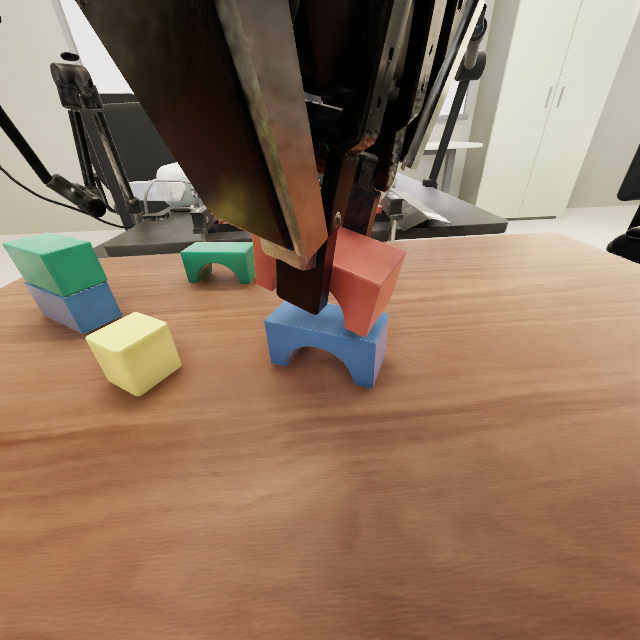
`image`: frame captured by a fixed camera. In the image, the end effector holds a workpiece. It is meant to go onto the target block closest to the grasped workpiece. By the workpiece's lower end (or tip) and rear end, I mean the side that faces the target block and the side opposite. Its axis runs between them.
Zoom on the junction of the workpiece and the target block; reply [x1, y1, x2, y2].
[190, 150, 410, 370]
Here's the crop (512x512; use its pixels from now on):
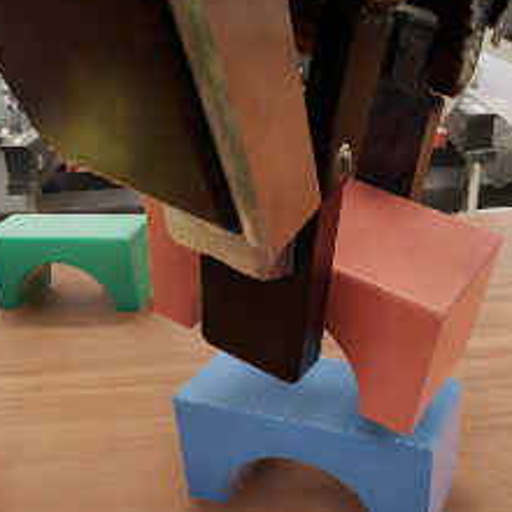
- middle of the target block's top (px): [317, 387]
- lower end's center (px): [308, 333]
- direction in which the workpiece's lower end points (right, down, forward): [-0.09, 0.70, 0.71]
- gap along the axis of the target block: 15.1 mm
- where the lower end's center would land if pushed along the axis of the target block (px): [311, 394]
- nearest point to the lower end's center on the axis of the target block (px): [314, 327]

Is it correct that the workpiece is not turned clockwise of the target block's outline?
No

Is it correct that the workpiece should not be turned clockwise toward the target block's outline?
Yes

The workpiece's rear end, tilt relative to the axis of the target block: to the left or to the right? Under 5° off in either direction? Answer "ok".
right

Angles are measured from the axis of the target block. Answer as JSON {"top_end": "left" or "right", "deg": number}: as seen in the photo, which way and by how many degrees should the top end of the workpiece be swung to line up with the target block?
{"top_end": "left", "deg": 8}

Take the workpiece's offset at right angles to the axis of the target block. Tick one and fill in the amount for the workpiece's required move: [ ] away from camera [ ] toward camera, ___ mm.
Away from camera, 2.8 mm

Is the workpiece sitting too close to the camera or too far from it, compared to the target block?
Too close

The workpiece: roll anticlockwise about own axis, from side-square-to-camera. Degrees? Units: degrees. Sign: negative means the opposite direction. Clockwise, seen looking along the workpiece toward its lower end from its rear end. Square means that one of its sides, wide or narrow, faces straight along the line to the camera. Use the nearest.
-26

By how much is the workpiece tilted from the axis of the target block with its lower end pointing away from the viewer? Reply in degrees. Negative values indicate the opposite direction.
14

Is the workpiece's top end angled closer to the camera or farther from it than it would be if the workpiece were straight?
It's angled closer to the camera.
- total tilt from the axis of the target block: 16°
